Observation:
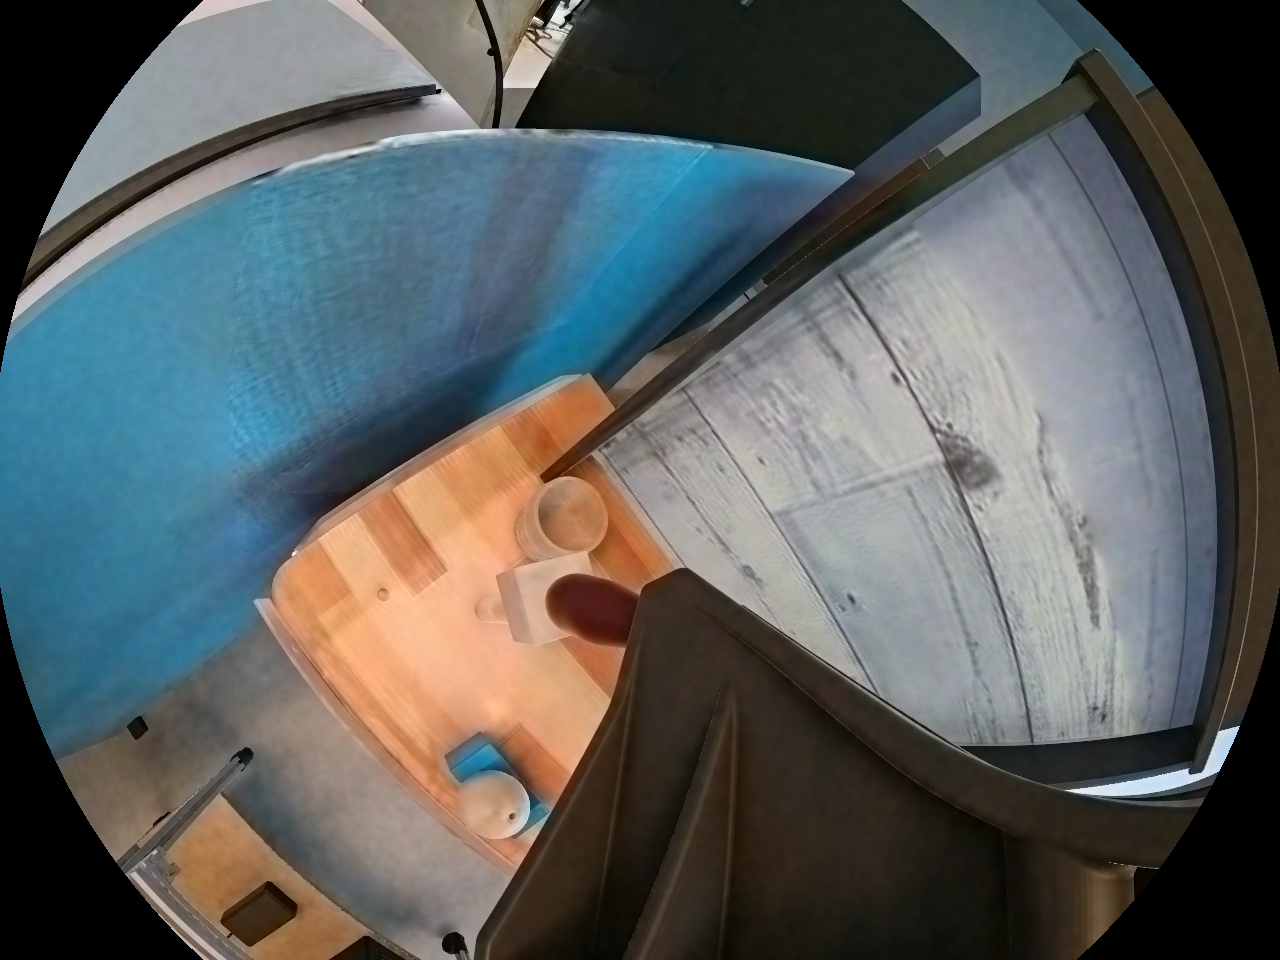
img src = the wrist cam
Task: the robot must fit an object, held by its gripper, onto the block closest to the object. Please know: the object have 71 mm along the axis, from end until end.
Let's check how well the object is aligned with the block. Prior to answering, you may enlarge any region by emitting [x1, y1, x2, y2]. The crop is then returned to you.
[460, 520, 680, 740]
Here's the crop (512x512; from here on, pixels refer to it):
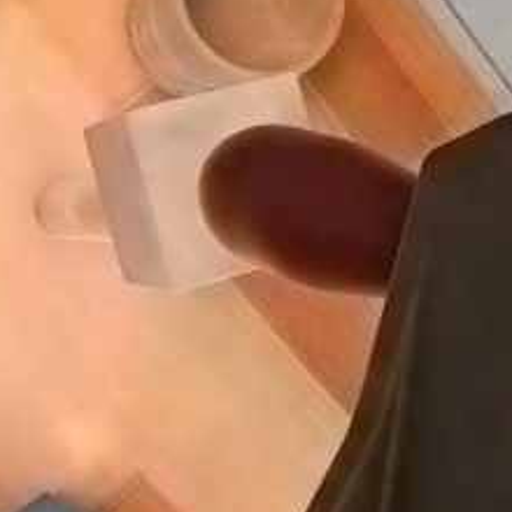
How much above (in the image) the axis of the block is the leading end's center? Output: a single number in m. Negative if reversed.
-0.001
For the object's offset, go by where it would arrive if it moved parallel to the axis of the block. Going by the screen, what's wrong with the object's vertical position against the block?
It's low
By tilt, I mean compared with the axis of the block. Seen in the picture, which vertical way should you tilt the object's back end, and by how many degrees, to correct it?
Up, 12°
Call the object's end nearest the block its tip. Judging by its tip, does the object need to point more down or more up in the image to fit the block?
down
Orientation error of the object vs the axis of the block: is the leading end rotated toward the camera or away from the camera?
toward
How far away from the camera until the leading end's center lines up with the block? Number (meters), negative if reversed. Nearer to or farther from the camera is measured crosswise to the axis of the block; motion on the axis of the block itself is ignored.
0.004
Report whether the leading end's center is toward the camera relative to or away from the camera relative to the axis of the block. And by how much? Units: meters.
0.004 m toward
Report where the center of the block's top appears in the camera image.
(238, 178)
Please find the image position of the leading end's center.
(249, 187)
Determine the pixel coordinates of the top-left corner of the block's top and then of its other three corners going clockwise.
(123, 109), (296, 67), (345, 239), (176, 295)
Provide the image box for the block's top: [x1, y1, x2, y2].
[123, 67, 345, 295]
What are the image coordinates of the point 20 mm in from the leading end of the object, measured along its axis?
(324, 213)
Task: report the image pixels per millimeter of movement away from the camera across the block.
6.3
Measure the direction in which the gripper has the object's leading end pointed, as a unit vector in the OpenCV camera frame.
[-0.58, 0.08, 0.81]
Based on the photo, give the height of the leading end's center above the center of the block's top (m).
0.015
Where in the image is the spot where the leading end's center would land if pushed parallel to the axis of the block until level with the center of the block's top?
(211, 191)
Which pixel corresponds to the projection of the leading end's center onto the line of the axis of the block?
(278, 173)
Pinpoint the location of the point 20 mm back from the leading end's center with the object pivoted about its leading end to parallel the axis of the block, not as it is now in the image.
(311, 180)
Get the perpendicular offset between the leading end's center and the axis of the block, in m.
0.005
